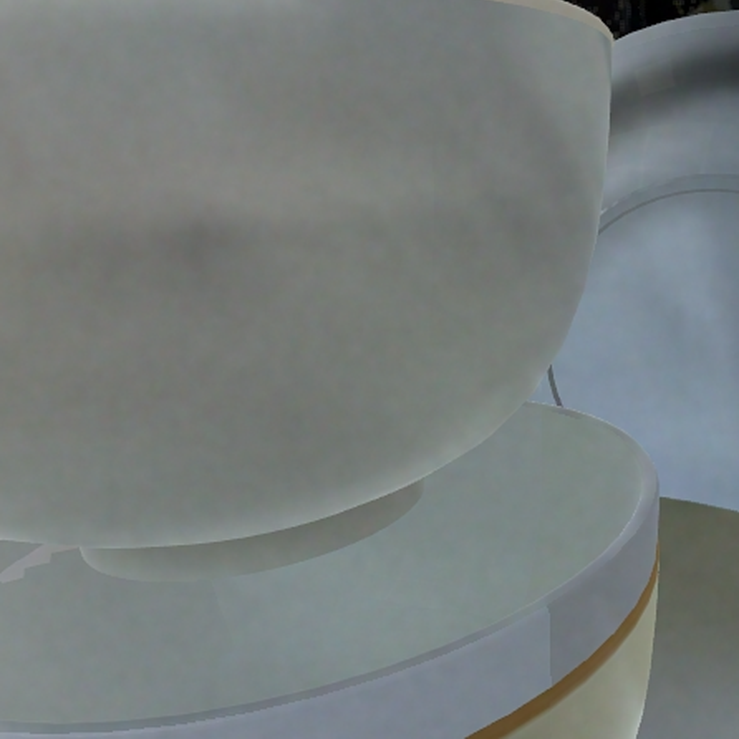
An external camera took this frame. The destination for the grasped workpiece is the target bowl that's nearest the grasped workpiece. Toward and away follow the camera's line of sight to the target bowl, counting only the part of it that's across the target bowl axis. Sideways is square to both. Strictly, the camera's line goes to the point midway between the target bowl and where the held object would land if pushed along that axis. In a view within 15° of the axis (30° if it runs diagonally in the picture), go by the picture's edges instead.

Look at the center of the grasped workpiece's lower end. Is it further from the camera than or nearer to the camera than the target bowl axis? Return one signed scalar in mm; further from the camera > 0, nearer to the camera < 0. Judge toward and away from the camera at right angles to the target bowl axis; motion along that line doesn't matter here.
-4.8

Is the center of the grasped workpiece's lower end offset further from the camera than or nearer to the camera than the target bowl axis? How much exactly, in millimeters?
4.8 mm nearer

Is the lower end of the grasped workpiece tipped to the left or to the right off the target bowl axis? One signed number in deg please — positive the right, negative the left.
-1

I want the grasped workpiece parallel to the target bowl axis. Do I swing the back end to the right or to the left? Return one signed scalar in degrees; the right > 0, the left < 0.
-1

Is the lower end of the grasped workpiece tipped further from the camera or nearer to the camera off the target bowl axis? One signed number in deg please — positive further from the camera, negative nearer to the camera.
-1

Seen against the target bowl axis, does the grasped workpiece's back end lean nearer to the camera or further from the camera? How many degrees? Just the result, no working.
1 degree further
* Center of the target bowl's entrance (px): (299, 499)
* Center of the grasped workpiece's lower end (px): (263, 504)
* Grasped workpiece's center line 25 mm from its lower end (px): (238, 343)
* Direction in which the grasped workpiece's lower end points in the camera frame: [0.09, 0.98, 0.18]
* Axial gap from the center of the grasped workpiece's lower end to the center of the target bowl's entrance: 2.2 mm
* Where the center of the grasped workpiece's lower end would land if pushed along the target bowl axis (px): (265, 518)
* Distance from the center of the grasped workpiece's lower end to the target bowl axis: 7.3 mm
